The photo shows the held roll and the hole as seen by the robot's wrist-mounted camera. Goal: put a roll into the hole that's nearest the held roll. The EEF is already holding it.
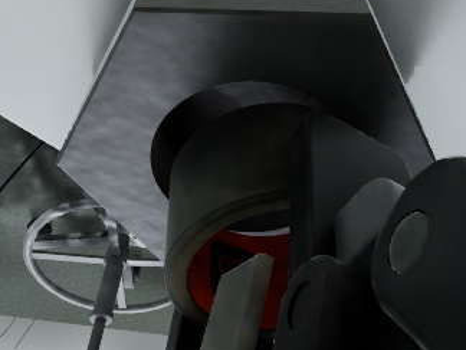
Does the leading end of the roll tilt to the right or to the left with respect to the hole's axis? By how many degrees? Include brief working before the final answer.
Leading end at (270, 182)
20 mm back along its center line: (280, 250)
If it were straight, that would be at (273, 251)
The difference has a component of 7.7 px to the right
At about 4.94 px/mm, that's 7.7 / 4.94 = 1.6 mm
Its rear end leans asin(1.6 / 20) = 5° that way, so its leading end points to the left
Final answer: left, 5°
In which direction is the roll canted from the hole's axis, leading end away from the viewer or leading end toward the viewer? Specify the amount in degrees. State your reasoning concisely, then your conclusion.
If it were straight, the roll would be seen about 44° from end-on
It's seen about 44° from end-on
Its rear end leans 44 - 44 = 0°
Final answer: 0°
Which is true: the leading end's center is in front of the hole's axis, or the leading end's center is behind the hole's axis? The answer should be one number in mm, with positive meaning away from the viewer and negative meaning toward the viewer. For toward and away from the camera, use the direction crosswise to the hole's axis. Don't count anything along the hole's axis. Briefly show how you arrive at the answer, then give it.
Leading end at (270, 182), hole at (251, 165)
Gap along the axis ≈ 2.8 mm
Pushed straight in, it lands at (270, 174)
Its miss has a component of 8.7 px away from the viewer
Scale that way ≈ 3.15 px/mm
Offset = 8.7 / 3.15 = 2.8 mm
Final answer: +2.8
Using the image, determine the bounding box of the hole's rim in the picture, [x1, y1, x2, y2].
[151, 81, 350, 232]
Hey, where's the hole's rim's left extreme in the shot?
(150, 167)
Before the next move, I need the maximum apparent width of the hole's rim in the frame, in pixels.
200 px
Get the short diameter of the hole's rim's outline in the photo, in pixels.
151 px
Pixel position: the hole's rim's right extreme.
(351, 164)
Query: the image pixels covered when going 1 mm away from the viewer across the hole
3.2
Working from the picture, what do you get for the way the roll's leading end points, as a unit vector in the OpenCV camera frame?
[-0.13, -0.61, 0.78]
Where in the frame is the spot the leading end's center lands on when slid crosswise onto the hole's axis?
(251, 174)
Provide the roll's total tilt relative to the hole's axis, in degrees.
4°
